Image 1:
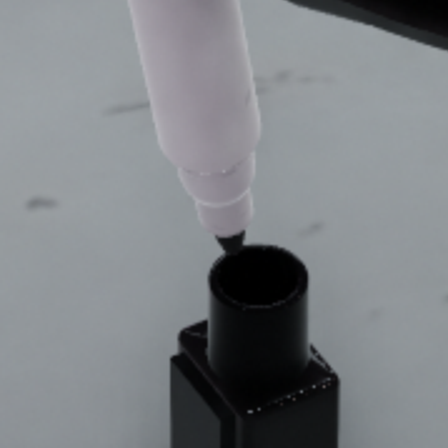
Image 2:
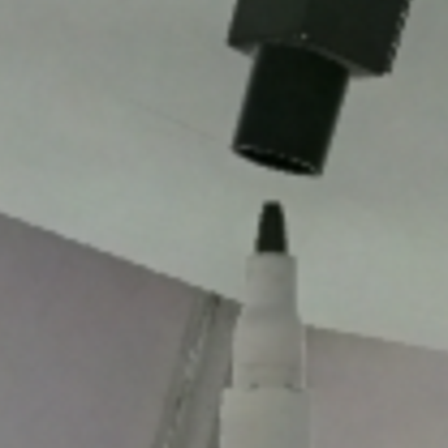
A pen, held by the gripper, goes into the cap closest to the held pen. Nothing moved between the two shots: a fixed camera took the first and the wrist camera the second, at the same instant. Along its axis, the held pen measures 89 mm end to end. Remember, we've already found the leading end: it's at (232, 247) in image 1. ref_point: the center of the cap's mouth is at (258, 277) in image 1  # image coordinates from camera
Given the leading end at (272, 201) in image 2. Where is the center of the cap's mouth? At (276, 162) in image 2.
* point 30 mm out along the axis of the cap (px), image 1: (258, 27)
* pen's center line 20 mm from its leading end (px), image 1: (207, 120)
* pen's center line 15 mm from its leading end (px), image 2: (269, 356)
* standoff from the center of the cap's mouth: 3.4 mm
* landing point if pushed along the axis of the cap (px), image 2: (281, 168)
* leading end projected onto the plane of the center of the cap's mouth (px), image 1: (233, 274)

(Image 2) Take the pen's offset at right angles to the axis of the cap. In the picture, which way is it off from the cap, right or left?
right

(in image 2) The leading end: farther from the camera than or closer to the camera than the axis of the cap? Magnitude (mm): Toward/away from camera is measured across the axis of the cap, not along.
2.3 mm farther

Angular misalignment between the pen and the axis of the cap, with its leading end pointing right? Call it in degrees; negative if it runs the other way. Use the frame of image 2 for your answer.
-14.1

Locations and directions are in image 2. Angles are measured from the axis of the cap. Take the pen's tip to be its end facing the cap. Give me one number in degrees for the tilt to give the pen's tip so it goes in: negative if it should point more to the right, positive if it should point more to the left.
-14.1°

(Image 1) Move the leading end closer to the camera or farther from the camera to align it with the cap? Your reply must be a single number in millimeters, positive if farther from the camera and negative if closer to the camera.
-0.4
